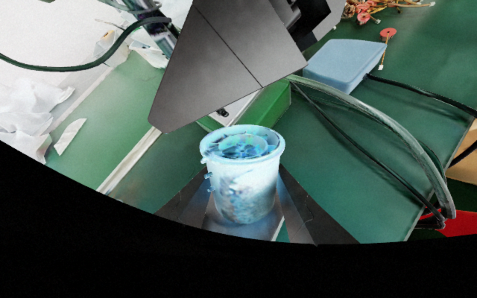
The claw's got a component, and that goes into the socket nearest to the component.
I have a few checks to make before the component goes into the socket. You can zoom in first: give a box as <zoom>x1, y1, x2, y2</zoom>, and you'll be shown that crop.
<zoom>170, 100, 360, 290</zoom>
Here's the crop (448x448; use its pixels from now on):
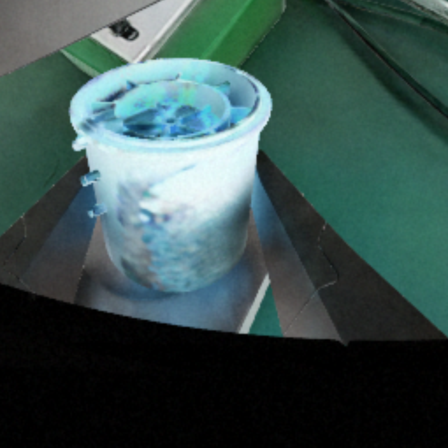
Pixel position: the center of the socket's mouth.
(148, 223)
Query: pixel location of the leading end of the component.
(175, 226)
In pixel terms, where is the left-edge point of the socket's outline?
(75, 225)
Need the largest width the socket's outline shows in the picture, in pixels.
148 px
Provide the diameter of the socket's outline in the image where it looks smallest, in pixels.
133 px
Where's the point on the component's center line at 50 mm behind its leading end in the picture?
(169, 106)
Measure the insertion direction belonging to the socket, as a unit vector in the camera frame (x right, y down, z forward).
[0.02, 0.74, 0.67]
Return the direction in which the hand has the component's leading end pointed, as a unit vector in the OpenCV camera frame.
[0.05, 0.86, 0.52]
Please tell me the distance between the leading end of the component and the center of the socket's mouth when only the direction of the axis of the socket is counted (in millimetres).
5 mm
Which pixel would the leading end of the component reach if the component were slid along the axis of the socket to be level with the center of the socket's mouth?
(174, 233)
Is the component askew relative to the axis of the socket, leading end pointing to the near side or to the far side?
near side
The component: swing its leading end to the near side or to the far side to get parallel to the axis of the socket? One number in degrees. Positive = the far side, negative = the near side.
11
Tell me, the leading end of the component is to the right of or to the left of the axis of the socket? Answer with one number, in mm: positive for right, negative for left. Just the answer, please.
10
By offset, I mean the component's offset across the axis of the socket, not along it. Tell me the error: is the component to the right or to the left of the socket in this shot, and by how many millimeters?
To the right, 10 millimeters
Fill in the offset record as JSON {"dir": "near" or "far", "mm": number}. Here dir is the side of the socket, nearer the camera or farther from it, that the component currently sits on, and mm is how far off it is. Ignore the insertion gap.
{"dir": "near", "mm": 5}
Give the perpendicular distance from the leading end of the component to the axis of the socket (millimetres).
11 mm
